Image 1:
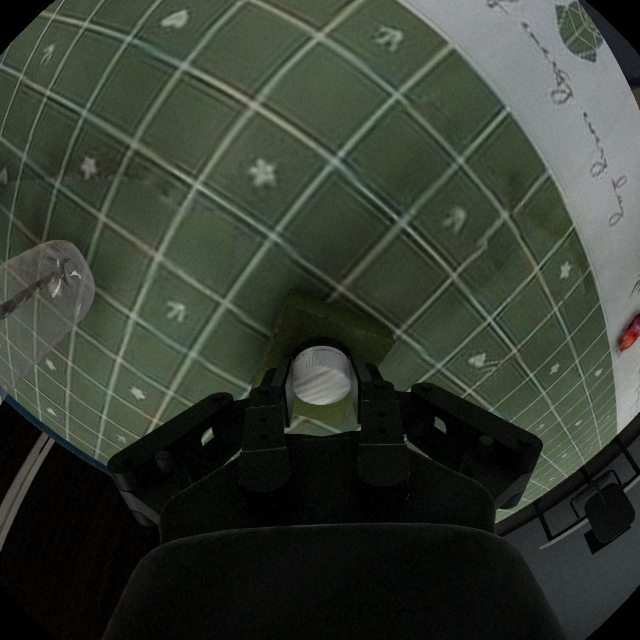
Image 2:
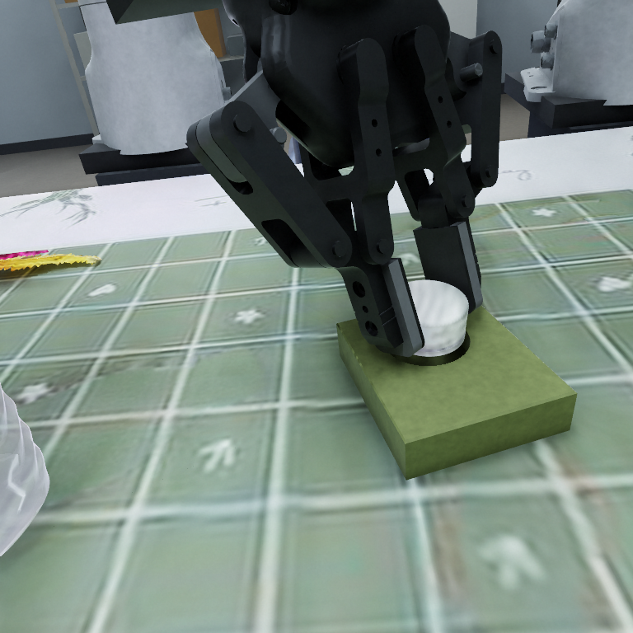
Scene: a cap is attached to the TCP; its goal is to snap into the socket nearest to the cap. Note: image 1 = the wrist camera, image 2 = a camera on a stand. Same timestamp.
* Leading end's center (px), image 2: [425, 331]
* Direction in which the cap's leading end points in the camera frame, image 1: [-0.03, -0.58, 0.81]
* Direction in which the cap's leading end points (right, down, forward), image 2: [0.06, 0.80, 0.60]
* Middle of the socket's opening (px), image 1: [321, 362]
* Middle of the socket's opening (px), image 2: [426, 339]

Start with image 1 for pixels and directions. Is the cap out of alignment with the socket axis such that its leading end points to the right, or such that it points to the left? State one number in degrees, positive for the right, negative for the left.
1
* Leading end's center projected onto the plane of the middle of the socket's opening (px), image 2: [425, 339]
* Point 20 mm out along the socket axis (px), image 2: [426, 298]
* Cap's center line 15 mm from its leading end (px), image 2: [428, 302]
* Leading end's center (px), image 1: [321, 366]
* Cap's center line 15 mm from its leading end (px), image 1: [322, 386]
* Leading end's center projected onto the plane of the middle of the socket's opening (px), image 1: [321, 362]

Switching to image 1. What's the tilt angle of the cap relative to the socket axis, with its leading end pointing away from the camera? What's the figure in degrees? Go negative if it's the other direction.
-5
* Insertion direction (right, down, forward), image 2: [0.11, 0.84, 0.54]
